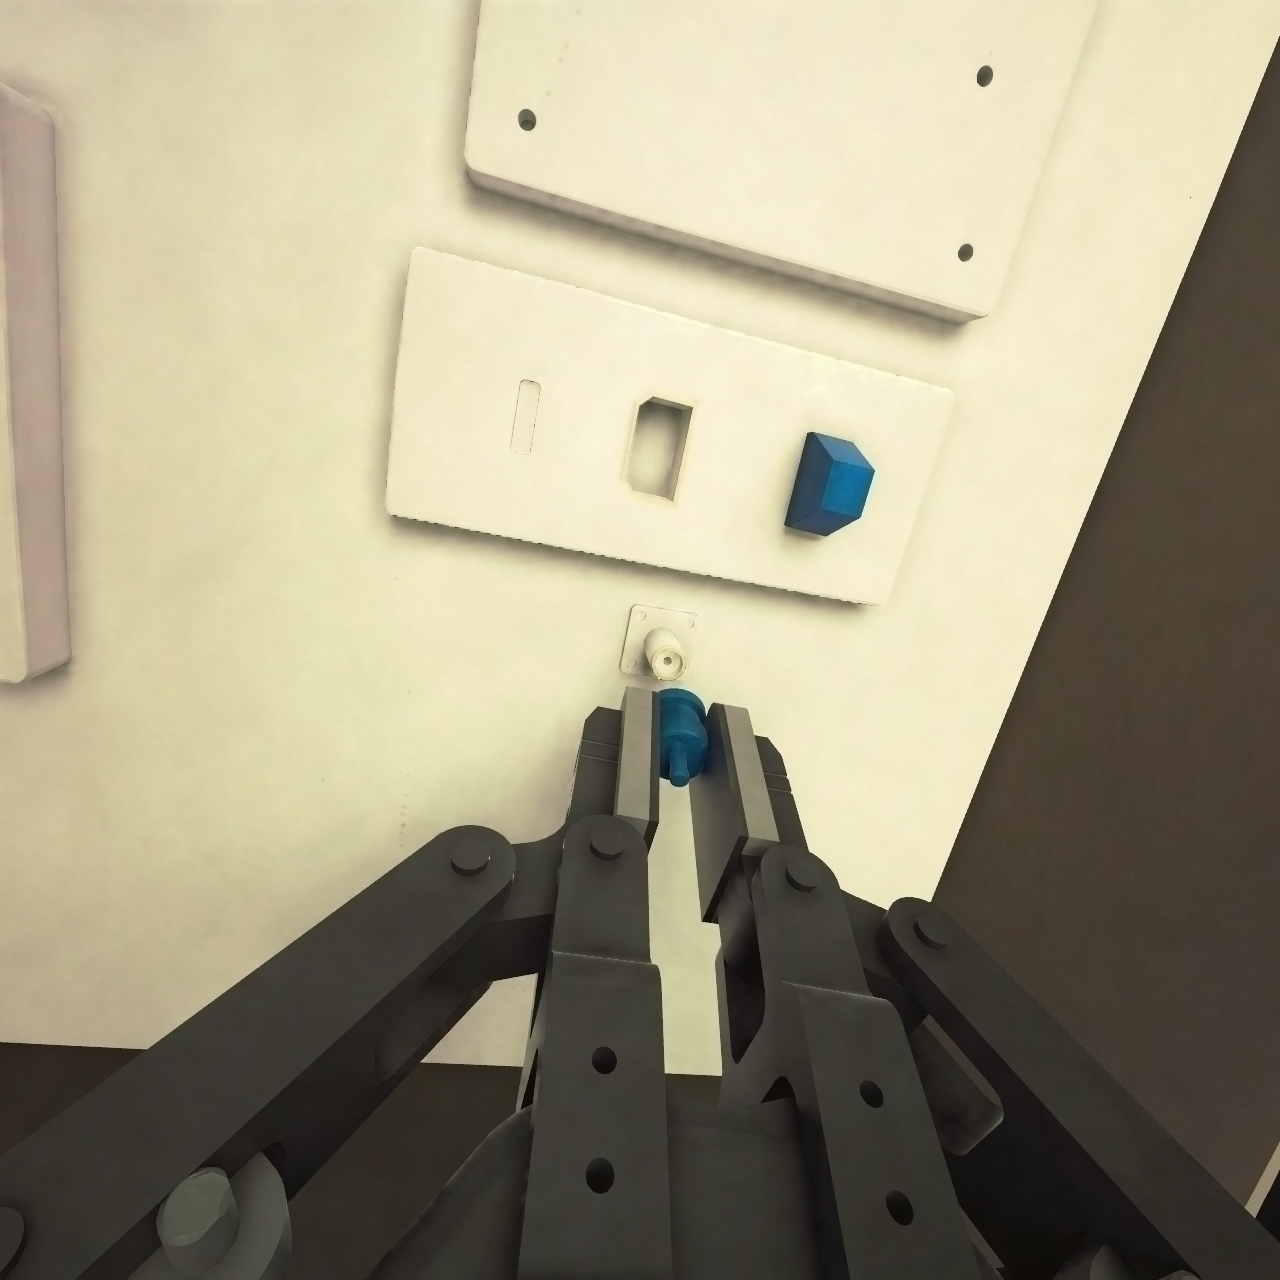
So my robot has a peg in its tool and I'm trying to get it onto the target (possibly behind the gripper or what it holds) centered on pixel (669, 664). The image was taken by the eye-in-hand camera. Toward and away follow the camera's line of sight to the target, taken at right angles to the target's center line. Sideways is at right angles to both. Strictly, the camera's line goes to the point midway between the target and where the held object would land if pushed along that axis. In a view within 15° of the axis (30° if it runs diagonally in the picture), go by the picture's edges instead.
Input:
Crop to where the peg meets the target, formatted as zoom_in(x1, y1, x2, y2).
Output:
zoom_in(570, 590, 810, 830)
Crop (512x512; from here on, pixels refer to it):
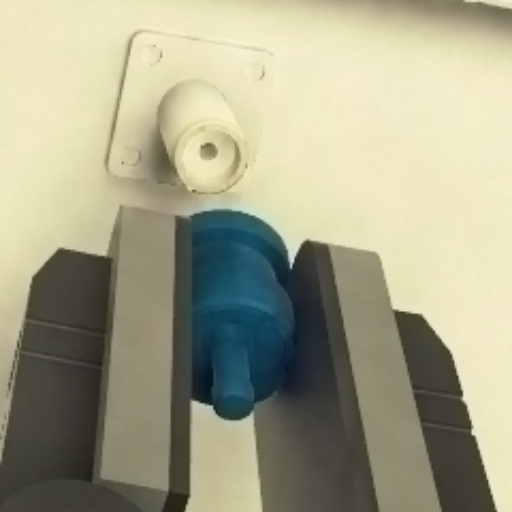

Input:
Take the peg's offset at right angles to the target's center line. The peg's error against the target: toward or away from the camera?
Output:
Away

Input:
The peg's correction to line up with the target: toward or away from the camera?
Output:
Toward

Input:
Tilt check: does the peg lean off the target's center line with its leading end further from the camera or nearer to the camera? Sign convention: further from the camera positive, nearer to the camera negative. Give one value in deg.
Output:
-9

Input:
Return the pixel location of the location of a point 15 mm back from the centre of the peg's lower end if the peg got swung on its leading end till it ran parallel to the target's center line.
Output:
(248, 326)

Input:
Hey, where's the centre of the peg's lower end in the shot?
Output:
(220, 260)

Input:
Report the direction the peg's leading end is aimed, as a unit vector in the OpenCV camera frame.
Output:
[0.00, -0.50, 0.86]

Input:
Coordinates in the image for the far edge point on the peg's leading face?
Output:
(246, 310)

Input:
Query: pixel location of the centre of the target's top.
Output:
(212, 158)

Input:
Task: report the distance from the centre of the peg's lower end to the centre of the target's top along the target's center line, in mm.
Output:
4.4

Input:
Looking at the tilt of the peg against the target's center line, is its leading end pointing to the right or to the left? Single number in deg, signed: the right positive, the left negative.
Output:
+11

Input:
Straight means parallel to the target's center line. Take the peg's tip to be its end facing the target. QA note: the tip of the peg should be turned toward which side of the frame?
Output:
Left

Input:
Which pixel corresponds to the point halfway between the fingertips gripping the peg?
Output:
(225, 347)

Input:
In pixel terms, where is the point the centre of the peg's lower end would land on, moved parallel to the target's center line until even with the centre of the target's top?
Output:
(213, 244)

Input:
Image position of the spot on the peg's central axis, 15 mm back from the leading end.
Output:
(227, 357)

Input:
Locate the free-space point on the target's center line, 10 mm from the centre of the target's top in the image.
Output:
(228, 193)
